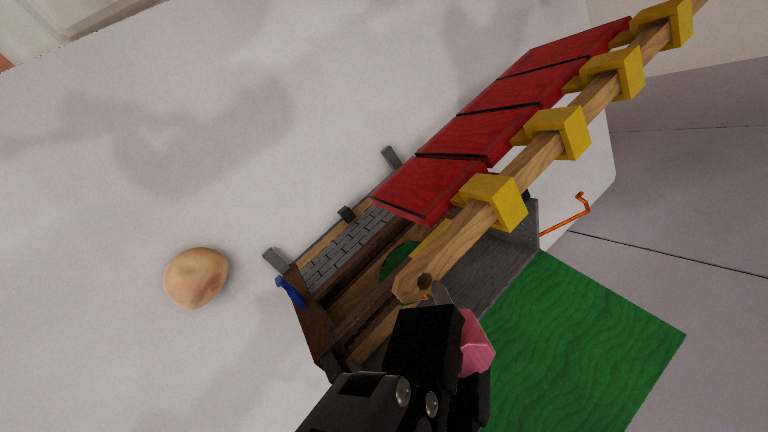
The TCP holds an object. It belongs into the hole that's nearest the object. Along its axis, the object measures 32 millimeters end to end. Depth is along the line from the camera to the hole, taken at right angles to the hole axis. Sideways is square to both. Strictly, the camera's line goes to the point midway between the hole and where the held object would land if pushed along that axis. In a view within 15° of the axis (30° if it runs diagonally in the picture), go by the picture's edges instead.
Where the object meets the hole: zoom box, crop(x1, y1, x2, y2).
crop(380, 240, 480, 340)
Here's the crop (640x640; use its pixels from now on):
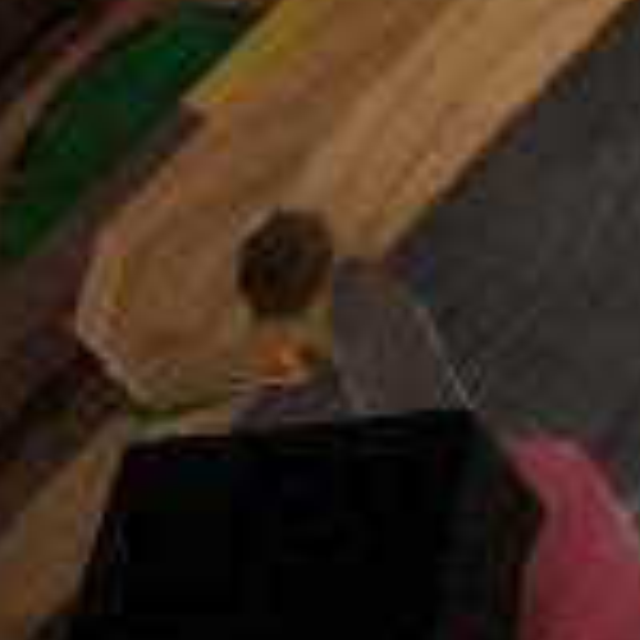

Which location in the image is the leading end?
[351, 271]

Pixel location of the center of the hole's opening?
[286, 263]

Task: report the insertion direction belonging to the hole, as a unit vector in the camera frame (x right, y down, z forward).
[-0.44, -0.19, 0.88]

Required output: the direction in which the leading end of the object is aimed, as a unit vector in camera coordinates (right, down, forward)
[-0.13, -0.43, 0.89]

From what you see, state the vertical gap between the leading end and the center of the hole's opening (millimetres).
4

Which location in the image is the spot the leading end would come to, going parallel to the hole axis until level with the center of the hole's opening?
[307, 242]

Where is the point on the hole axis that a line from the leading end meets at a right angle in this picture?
[330, 293]

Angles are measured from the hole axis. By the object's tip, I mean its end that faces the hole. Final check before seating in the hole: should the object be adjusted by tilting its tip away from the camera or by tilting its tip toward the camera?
It should be adjusted by tilting its tip 6° toward the camera.

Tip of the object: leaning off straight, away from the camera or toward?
Away

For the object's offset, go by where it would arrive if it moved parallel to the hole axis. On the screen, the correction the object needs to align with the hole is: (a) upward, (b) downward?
(b) downward

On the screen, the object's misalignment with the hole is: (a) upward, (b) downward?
(a) upward
